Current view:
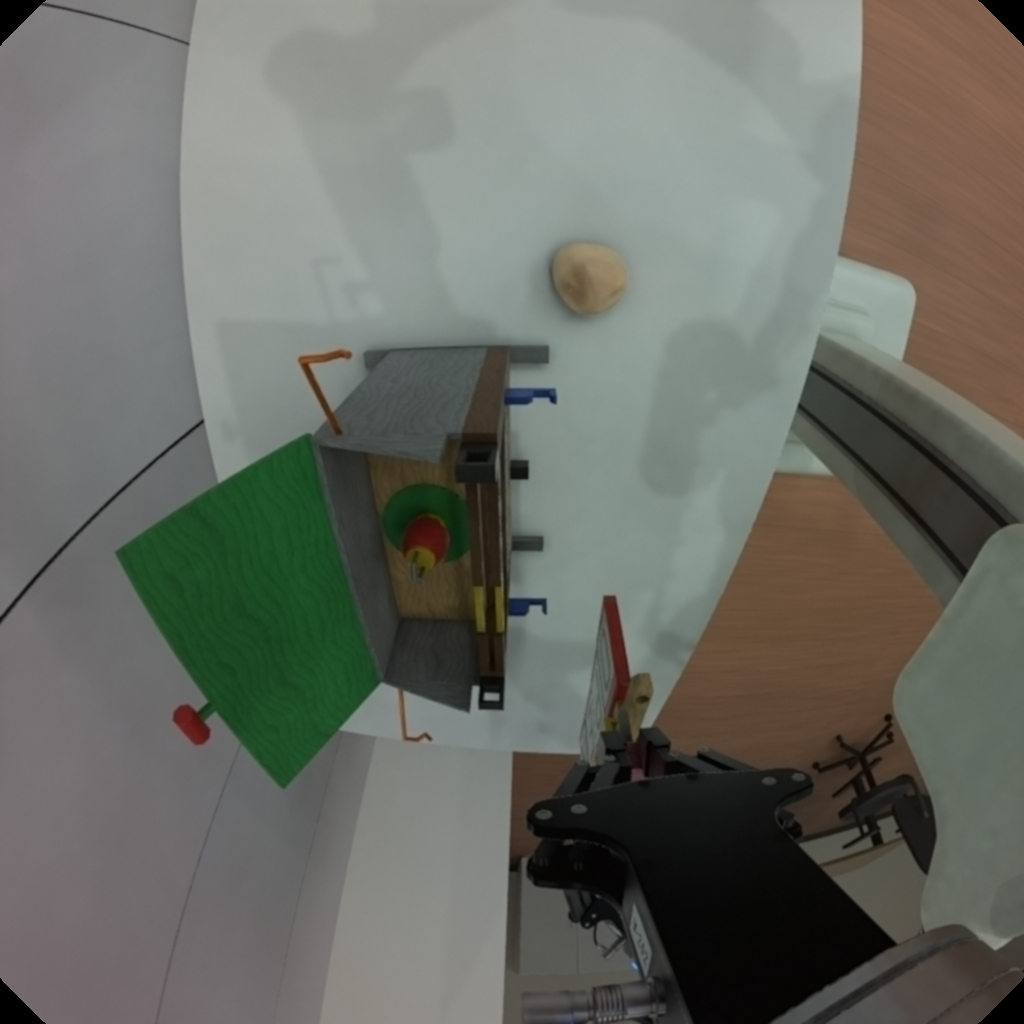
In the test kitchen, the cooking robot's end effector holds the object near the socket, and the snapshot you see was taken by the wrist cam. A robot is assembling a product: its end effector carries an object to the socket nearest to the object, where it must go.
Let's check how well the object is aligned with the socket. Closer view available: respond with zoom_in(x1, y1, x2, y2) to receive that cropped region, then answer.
zoom_in(550, 680, 650, 780)
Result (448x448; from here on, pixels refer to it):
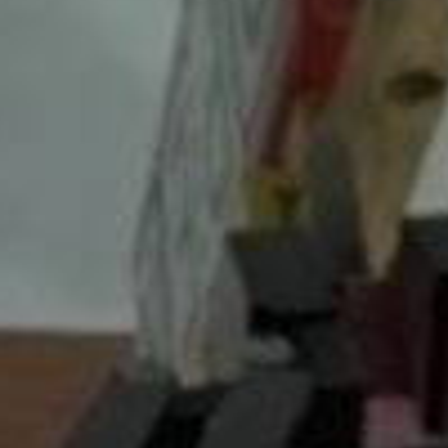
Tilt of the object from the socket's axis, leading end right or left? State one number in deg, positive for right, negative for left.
0
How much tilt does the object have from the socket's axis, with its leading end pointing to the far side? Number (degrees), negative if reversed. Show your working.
If it were straight, the object would be seen about 58° from end-on
It's seen about 67° from end-on
Its tail end leans 67 - 58 = 9° to the far side, so its leading end points to the near side
Answer: -9
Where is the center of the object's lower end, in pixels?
(322, 123)
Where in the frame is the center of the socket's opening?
(410, 88)
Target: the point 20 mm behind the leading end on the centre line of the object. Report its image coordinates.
(348, 309)
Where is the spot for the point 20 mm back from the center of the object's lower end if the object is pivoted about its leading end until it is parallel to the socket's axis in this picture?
(345, 297)
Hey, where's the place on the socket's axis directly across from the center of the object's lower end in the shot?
(412, 98)
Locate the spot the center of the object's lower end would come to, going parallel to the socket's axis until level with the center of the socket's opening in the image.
(320, 113)
